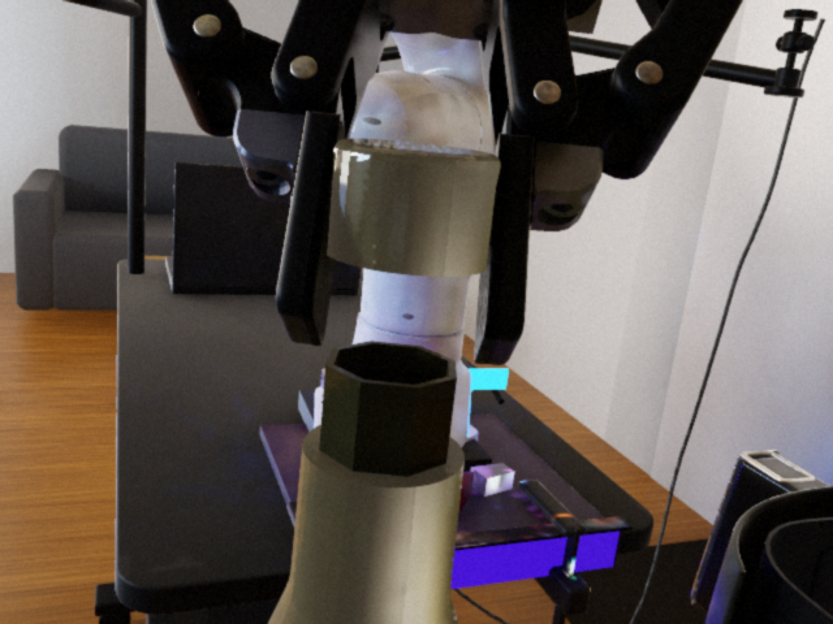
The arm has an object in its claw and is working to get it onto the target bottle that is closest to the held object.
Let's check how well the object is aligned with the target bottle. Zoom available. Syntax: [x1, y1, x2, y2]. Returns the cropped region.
[220, 90, 600, 470]
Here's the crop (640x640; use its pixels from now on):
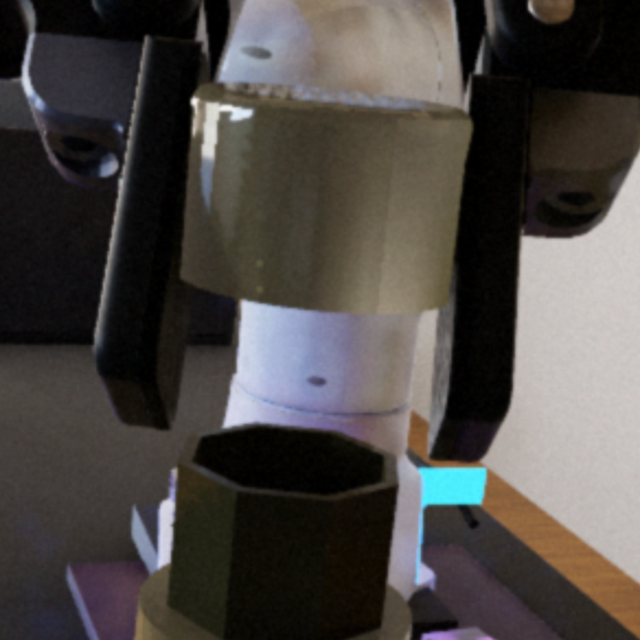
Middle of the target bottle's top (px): x=290, y=458
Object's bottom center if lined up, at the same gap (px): x=307, y=288
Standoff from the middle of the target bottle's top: 19 mm
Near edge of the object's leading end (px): x=313, y=310

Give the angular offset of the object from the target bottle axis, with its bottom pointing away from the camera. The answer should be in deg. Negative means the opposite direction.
0
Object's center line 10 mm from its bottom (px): x=325, y=189
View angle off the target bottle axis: 71 degrees
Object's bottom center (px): x=316, y=280
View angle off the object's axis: 79 degrees
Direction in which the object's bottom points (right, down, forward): [-0.10, 0.96, 0.26]

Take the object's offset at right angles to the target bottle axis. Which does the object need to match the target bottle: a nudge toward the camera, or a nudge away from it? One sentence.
It needs a nudge toward the camera.

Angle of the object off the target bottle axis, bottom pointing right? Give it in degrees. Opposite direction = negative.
0
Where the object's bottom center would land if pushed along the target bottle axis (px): x=299, y=444
